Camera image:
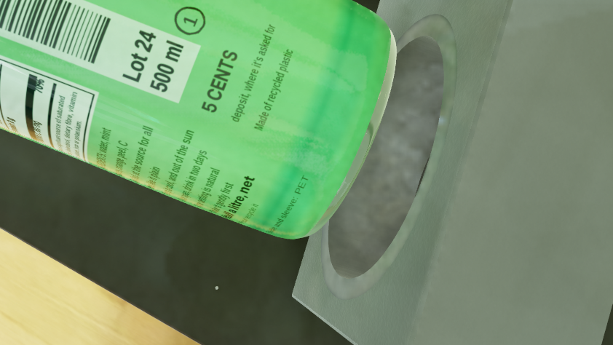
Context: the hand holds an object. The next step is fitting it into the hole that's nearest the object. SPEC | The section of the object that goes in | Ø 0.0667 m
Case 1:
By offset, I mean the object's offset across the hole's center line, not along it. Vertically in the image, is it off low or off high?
High

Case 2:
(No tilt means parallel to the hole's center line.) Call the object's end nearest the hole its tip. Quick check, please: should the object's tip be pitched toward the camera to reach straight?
No

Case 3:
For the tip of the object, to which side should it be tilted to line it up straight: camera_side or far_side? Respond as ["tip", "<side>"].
["tip", "far_side"]

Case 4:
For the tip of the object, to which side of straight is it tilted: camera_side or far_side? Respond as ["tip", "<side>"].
["tip", "camera_side"]

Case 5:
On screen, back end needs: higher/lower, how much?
Lower, 4°

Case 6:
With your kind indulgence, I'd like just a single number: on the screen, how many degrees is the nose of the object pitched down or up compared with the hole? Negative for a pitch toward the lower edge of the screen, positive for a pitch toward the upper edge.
-4°

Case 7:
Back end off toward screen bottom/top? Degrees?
Toward screen top, 4°

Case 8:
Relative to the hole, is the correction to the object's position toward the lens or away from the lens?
Toward the lens
